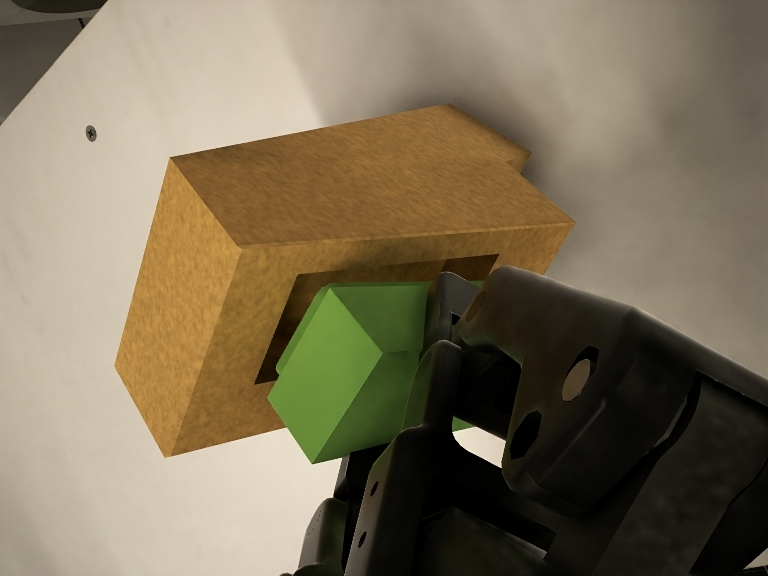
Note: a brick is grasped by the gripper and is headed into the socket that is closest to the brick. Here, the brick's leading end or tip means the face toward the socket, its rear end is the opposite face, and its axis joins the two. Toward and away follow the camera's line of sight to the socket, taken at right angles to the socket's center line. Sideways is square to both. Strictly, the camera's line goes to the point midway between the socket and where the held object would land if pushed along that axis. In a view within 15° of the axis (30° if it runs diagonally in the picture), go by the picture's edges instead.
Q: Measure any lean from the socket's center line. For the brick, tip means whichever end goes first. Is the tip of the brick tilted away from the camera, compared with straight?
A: No
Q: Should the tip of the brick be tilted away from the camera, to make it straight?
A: Yes
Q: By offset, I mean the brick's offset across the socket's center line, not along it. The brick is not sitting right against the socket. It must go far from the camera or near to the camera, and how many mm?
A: Far from the camera, by 2.4 mm.
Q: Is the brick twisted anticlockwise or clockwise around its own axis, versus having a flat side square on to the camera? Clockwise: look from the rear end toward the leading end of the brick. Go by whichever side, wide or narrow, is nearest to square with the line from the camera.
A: anticlockwise
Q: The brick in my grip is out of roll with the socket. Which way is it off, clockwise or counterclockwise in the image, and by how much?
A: Clockwise, by 6.8°.
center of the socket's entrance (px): x=384, y=315
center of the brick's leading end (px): x=388, y=322
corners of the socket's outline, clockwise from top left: x=297, y=274, x=499, y=253, x=448, y=345, x=253, y=385
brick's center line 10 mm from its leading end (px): x=412, y=351
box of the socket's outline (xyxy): [253, 253, 499, 385]
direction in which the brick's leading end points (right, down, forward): [-0.56, -0.65, 0.51]
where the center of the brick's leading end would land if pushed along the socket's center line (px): x=379, y=312
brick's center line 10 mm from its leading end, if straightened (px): x=412, y=350
